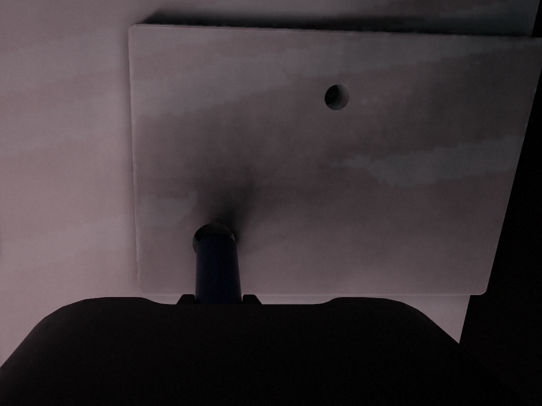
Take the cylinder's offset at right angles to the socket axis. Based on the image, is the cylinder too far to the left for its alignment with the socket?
No

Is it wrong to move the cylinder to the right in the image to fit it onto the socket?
Yes

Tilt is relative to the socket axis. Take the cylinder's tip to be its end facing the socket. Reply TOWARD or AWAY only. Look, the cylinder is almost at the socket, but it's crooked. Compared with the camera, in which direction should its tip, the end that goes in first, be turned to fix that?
AWAY

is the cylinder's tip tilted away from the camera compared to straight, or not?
no

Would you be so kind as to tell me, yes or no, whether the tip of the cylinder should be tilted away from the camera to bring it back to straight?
Yes

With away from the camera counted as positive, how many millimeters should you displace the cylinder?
-2 mm

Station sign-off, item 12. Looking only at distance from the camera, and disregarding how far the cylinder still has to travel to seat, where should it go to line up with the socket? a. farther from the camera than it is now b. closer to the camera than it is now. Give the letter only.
b
